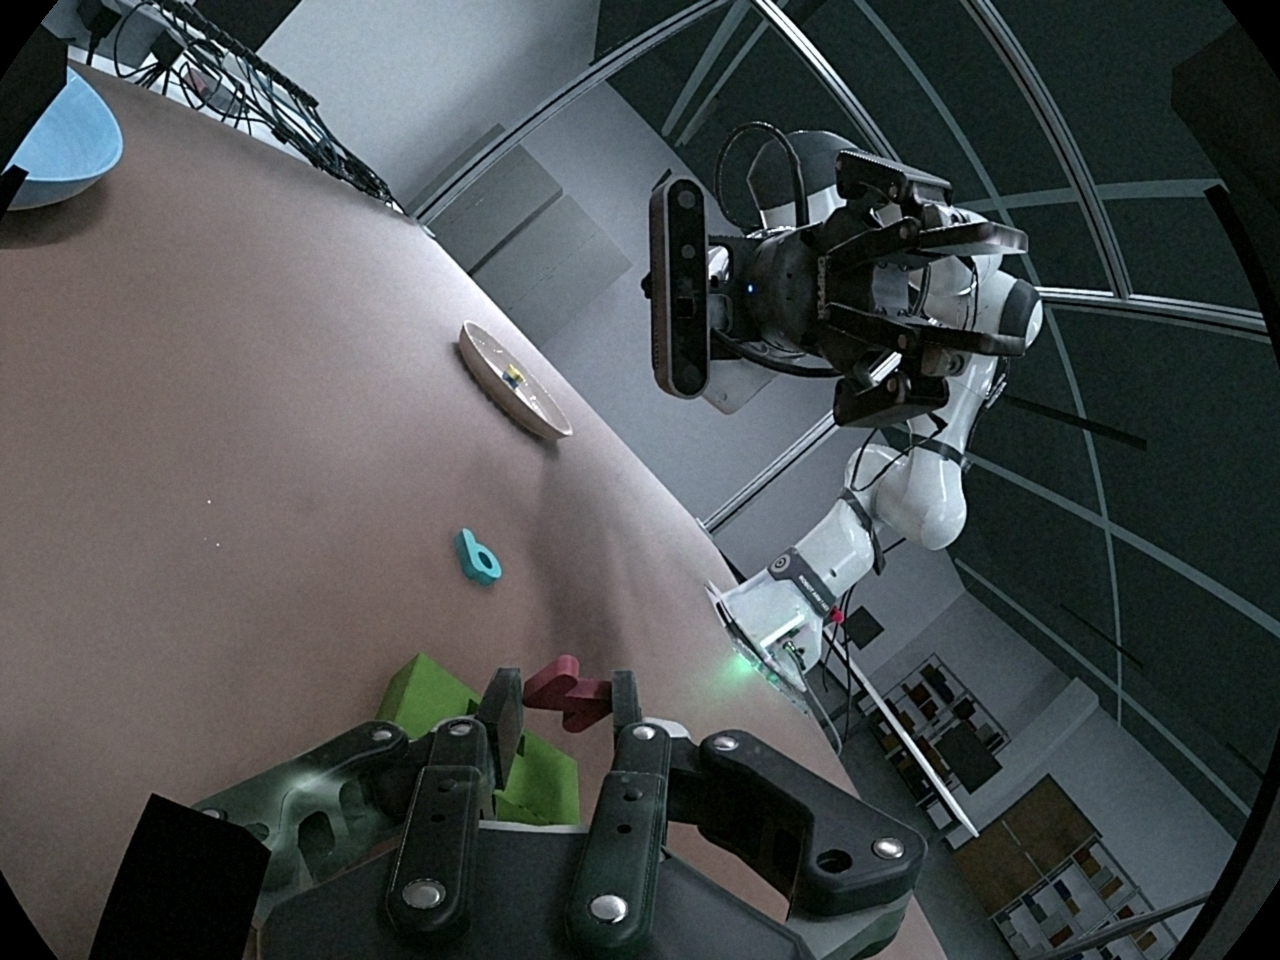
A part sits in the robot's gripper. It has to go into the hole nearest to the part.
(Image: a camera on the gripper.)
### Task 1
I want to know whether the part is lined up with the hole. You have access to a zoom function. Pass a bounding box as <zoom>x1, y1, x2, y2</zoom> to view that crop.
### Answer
<zoom>410, 590, 640, 820</zoom>
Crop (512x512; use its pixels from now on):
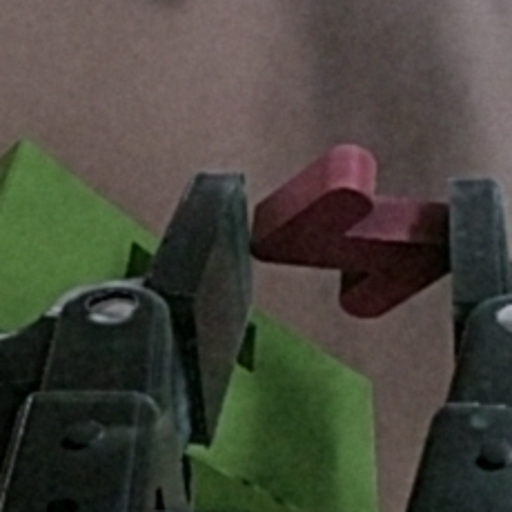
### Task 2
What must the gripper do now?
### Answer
Tilt the part's rear end 9 deg further from the camera, pivoting on its leading end. Roll it 2 deg clockwise, as seen from its rear end. Shift the part 5.4 mm toward the top of the picture and 4.6 mm further from the camera. Then guide it straight in.
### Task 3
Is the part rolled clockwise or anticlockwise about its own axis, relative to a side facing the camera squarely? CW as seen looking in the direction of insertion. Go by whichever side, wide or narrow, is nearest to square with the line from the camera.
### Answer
anticlockwise
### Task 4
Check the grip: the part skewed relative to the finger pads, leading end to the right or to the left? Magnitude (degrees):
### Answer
left, 44 deg
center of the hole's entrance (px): (192, 308)
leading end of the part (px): (307, 270)
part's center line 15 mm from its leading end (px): (373, 223)
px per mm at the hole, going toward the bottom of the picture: 6.2
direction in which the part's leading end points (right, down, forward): [-0.71, 0.65, 0.27]
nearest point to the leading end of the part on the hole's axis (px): (297, 232)
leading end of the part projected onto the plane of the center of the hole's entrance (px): (198, 344)
